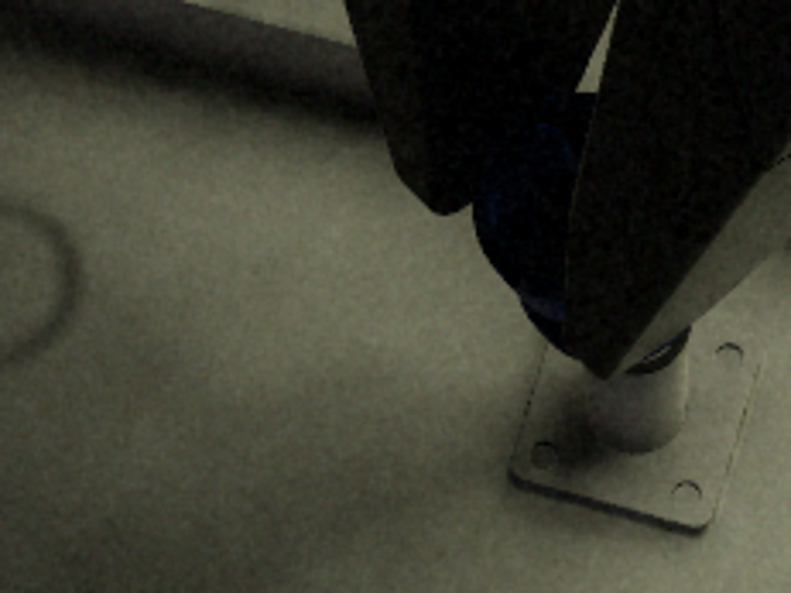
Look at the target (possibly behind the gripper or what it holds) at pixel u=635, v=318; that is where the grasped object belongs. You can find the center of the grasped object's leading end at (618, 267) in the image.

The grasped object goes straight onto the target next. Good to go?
No. Tilt the grasped object's upper end 12° to the right and 10° away from the viewer, pivoting on its lower end. Move the grasped object 1.2 mm to the right and 1.4 mm toward the viewer. Then guide it straight on.

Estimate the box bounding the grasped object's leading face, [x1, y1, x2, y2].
[523, 165, 716, 368]

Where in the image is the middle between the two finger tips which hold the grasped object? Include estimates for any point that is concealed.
(576, 259)

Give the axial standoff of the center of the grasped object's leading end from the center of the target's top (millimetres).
5.2 mm

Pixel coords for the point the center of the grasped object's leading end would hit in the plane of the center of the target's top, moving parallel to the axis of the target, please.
(619, 302)

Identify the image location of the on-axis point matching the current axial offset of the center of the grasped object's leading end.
(634, 284)
